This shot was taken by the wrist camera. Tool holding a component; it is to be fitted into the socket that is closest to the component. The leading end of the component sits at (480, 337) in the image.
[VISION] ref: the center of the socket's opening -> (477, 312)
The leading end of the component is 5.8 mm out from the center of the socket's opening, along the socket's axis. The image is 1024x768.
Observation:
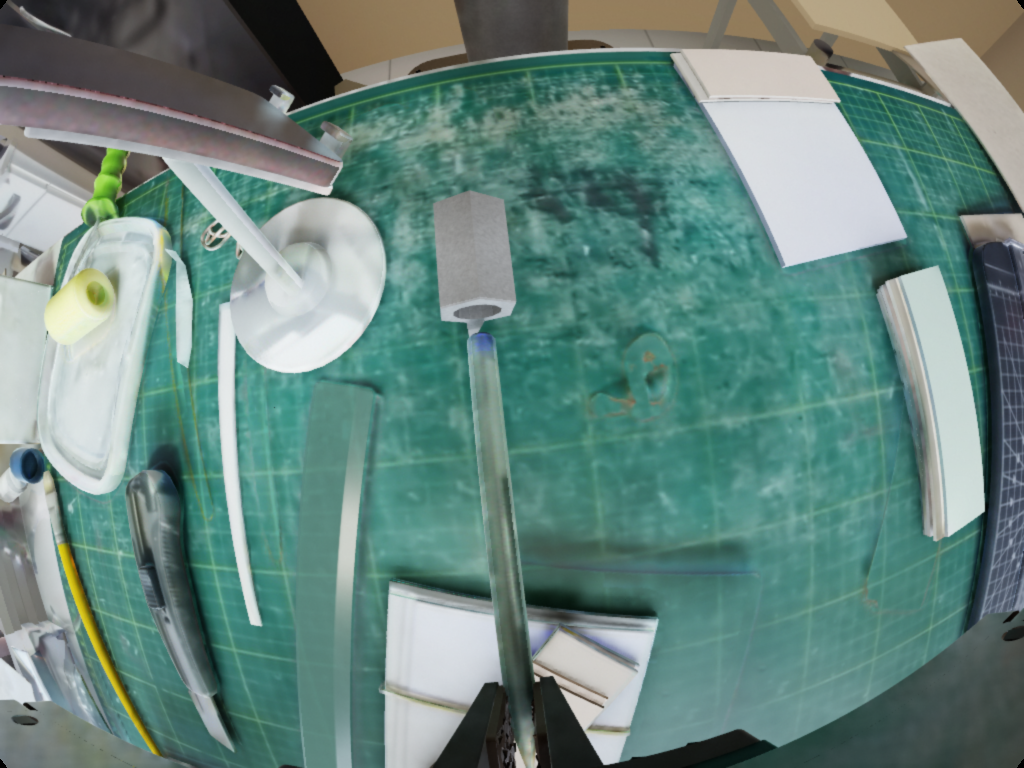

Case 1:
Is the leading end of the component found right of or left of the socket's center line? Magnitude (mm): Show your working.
Leading end at (480, 337), socket at (477, 312)
Gap along the axis ≈ 5.8 mm
Pushed straight in, it lands at (479, 320)
Its miss has a component of 0.9 px right
Scale that way ≈ 3.11 px/mm
Offset = 0.9 / 3.11 = 0.3 mm
=> Right, 0.3 mm
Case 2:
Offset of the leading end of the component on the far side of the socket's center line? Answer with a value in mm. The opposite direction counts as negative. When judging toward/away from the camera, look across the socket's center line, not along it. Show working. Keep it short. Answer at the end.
Leading end at (480, 337), socket at (477, 312)
Gap along the axis ≈ 5.8 mm
Pushed straight in, it lands at (479, 320)
Its miss has a component of 8.5 px away from the camera
Scale that way ≈ 0.85 px/mm
Offset = 8.5 / 0.85 = 10.0 mm
=> 10.0
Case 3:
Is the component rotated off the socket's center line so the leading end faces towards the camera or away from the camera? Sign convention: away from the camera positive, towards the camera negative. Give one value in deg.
14
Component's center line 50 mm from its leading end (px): (496, 489)
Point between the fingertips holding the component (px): (523, 719)
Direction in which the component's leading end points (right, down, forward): [-0.11, -0.93, 0.35]
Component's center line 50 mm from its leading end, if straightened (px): (497, 489)
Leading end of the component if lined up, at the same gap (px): (479, 329)
